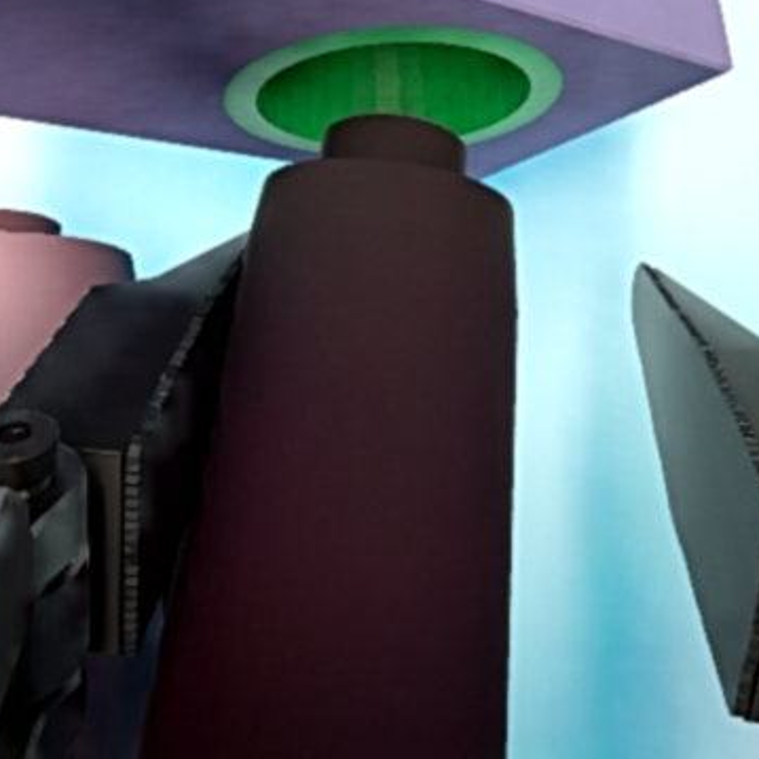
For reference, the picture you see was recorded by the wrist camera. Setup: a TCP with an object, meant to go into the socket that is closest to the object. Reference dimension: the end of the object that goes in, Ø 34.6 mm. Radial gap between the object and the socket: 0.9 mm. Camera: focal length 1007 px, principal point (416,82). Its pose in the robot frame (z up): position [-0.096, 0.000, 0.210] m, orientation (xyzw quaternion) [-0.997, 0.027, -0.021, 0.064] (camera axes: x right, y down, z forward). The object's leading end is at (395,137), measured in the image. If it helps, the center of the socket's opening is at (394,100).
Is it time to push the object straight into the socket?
No. Tilt the object's back end 9° right, pivoting on its leading end. Then slide it straight in.
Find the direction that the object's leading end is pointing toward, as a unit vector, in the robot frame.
[0.16, 0.95, -0.28]
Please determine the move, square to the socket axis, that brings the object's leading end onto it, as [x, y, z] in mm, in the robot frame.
[0.1, 0.0, 0.1]
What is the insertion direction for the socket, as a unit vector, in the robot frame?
[0.00, 0.96, -0.27]
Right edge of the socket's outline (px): (530,92)
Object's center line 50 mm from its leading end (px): (349,555)
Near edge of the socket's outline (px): (390,42)
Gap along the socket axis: 5.1 mm
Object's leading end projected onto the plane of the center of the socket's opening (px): (393,101)
